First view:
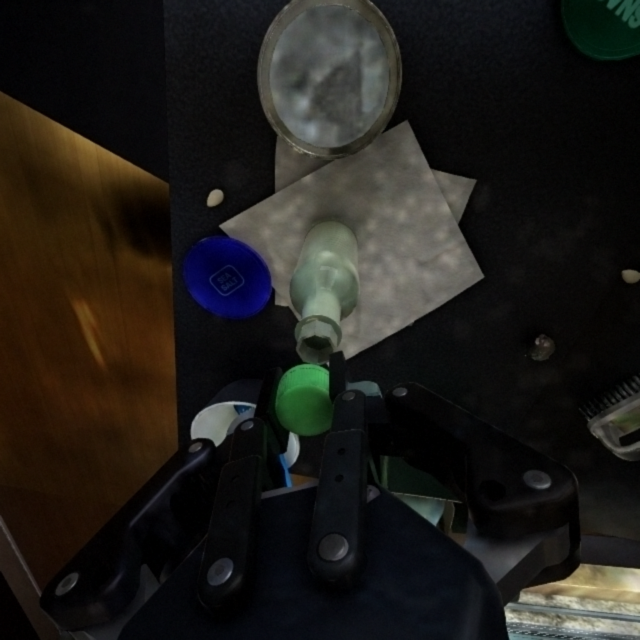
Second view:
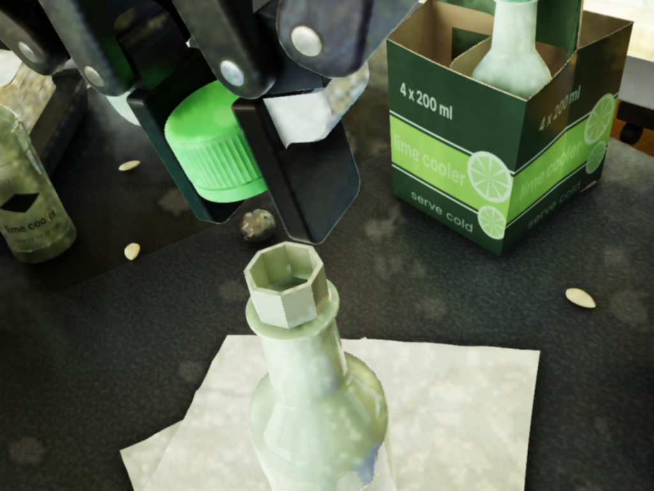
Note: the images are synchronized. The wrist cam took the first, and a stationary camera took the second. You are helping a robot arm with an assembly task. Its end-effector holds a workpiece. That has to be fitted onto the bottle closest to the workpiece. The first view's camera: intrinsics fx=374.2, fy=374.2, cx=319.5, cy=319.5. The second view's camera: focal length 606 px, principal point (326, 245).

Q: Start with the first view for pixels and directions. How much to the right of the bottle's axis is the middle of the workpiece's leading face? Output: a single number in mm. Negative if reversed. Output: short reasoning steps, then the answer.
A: Leading end at (308, 390), bottle at (316, 349)
Gap along the axis ≈ 33.8 mm
Pushed straight on, it lands at (315, 345)
Its miss has a component of 1.3 px to the left
Scale that way ≈ 1.93 px/mm
Offset = 1.3 / 1.93 = 0.7 mm
=> -0.7

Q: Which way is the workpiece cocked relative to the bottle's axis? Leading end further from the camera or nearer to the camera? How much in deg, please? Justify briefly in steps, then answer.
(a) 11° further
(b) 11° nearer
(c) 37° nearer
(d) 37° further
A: If it were straight, the workpiece would be seen about 43° from end-on
It's seen about 32° from end-on
Its back end leans 43 - 32 = 11° nearer to the camera, so its leading end points further from the camera
=> a

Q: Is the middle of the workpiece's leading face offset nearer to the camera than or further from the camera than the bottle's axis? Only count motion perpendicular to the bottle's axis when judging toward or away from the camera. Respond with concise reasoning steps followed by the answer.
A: The first view: leading end at (308, 390), bottle at (316, 349)
The second view: leading end at (249, 163), bottle at (282, 267)
Let g be the gap along the axis, d the offset away from the first view's camera, and s the offset to the right in the first view
s ≈ -0.7 mm
In the first view it looks 18.1 mm out along the axis: 0.6 g + 0.8 d = 18.1
In the second view it looks -2.2 mm across the axis (right is positive): 0.94 d - 0.35 s = -2.2
Solving: g = 33.6 mm, d = -2.6 mm
=> Nearer

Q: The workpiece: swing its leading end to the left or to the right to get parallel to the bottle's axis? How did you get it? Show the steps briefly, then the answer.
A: Leading end at (308, 390)
10 mm back along its center line: (307, 403)
If it were straight, that would be at (305, 406)
The difference has a component of 1.7 px to the right
At about 2.41 px/mm, that's 1.7 / 2.41 = 0.7 mm
Its back end leans asin(0.7 / 10) = 4° that way, so its leading end points to the left
=> Right
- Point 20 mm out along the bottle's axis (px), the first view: (312, 374)
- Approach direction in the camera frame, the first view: [0.09, -0.52, 0.85]
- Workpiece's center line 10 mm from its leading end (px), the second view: (230, 126)
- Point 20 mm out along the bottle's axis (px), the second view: (268, 206)
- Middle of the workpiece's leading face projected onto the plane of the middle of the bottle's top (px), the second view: (275, 273)

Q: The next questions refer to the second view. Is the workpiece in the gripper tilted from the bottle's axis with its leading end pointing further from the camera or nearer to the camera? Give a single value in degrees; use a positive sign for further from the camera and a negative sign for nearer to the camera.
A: 0
